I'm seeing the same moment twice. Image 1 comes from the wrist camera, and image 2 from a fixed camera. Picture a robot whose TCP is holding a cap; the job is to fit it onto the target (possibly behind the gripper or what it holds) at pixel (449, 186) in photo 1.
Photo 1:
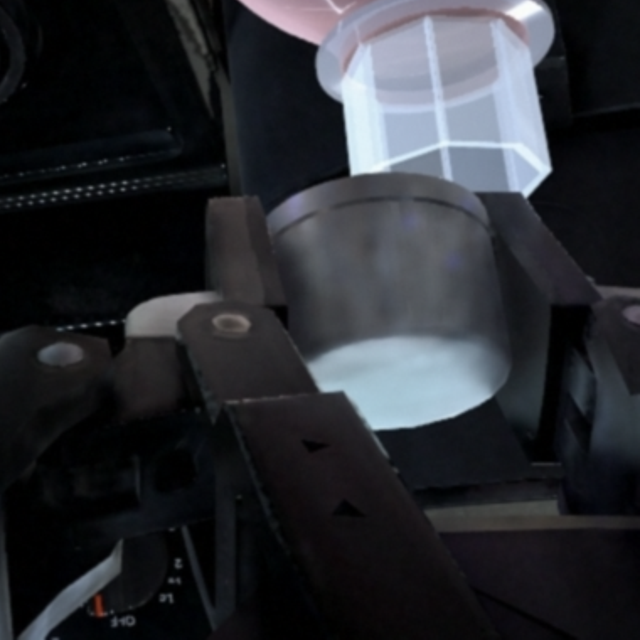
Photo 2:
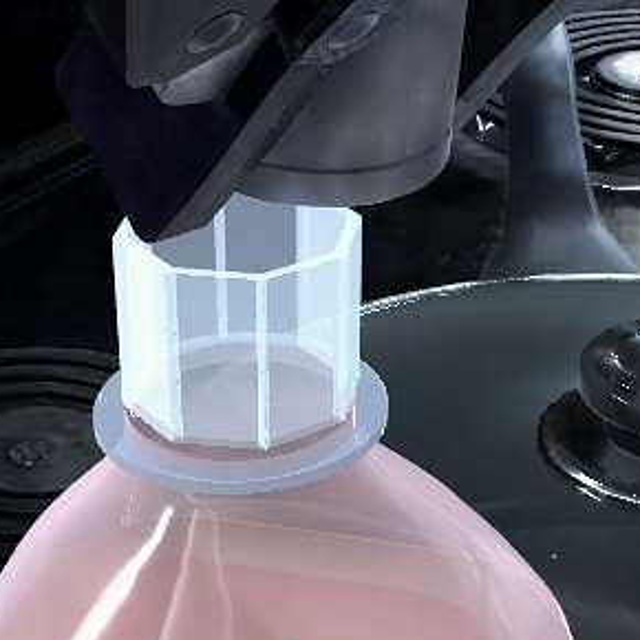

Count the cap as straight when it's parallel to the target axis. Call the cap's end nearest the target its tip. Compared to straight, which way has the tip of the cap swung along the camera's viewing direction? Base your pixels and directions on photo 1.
Away from the camera
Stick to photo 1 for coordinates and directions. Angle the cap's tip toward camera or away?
toward
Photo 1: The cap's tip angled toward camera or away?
away
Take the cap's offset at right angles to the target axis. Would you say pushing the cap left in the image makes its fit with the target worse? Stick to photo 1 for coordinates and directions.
Yes
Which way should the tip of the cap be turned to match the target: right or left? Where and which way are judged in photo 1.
Right
